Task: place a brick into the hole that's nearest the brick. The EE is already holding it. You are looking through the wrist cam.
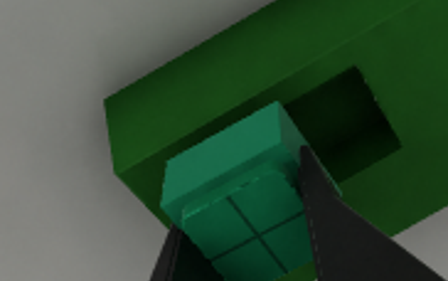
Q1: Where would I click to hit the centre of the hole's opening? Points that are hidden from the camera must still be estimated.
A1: (324, 139)
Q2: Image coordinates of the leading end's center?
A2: (256, 176)
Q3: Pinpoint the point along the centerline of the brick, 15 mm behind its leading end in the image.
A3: (257, 212)
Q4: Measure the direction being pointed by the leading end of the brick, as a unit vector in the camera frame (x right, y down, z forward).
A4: [-0.09, -0.45, 0.89]
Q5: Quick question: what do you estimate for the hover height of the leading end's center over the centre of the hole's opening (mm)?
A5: 11.1 mm
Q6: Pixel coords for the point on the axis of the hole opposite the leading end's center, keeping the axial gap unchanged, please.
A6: (336, 166)
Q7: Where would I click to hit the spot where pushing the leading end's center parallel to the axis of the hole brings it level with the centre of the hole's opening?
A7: (246, 149)
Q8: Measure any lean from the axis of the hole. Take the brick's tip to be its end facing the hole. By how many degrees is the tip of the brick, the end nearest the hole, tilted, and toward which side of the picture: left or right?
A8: 8.6° to the right
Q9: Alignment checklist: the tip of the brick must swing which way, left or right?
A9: left
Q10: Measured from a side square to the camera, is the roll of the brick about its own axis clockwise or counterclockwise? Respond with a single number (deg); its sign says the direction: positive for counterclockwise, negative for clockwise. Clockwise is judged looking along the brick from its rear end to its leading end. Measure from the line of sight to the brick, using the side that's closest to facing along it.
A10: 30.1
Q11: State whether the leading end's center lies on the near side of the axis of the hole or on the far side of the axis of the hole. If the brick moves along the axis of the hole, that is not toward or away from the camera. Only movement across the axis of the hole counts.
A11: Near side
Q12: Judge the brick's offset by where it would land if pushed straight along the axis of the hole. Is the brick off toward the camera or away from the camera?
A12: toward the camera
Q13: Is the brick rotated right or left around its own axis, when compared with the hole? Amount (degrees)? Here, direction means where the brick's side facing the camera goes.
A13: Left, 2.7°
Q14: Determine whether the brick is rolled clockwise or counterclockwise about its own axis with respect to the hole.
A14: Counterclockwise
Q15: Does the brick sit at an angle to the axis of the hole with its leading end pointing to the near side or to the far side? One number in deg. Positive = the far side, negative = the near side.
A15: 12.1
